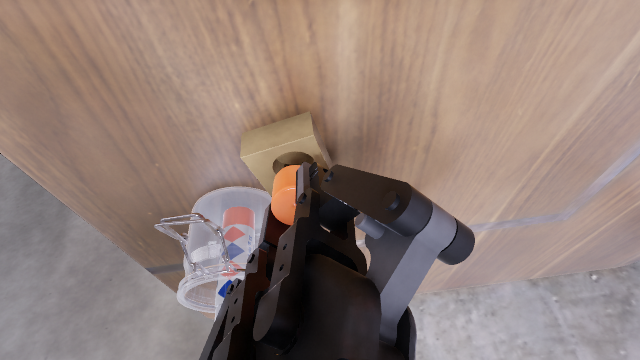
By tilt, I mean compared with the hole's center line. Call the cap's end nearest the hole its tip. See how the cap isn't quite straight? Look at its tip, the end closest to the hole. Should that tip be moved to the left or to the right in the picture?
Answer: Left

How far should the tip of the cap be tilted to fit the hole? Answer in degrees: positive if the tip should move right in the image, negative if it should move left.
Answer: -3°

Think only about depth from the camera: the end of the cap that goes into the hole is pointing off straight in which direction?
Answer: Away from the camera

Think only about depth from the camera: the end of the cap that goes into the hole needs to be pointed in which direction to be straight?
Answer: Toward the camera

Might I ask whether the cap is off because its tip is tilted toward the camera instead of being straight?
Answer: No
